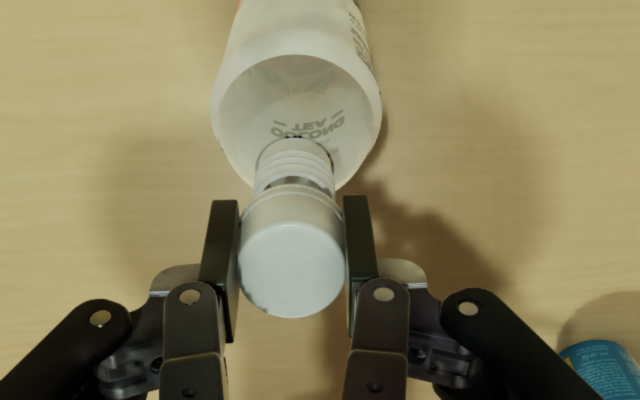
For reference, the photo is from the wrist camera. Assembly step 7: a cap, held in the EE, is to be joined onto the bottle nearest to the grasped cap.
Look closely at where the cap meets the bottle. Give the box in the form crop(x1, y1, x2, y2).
crop(220, 150, 430, 360)
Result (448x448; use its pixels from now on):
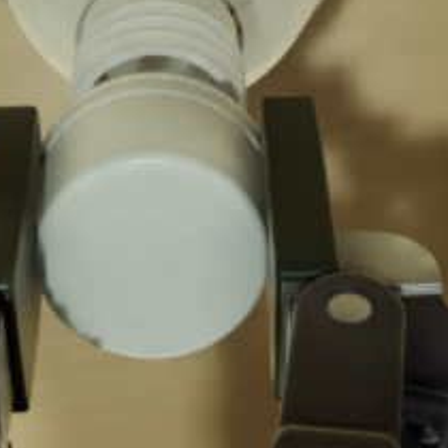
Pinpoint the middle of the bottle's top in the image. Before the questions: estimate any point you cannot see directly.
(157, 117)
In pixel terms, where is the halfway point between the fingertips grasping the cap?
(154, 157)
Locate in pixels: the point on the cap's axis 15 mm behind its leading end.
(153, 230)
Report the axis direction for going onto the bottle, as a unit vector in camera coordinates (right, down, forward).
[-0.02, -0.56, 0.83]
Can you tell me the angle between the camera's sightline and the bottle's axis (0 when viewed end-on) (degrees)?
34.6
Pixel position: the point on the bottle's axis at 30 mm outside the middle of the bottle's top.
(153, 247)
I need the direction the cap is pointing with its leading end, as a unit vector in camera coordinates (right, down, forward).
[-0.02, -0.39, 0.92]
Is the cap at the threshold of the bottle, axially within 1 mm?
No
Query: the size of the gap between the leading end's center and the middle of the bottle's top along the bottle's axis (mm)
15.2
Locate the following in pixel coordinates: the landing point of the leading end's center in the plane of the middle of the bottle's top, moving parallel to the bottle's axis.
(156, 117)
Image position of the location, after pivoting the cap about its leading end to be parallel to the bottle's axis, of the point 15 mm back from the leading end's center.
(152, 249)
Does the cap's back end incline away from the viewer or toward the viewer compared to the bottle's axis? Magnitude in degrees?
11.4° toward
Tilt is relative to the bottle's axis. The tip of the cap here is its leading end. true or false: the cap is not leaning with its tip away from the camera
false
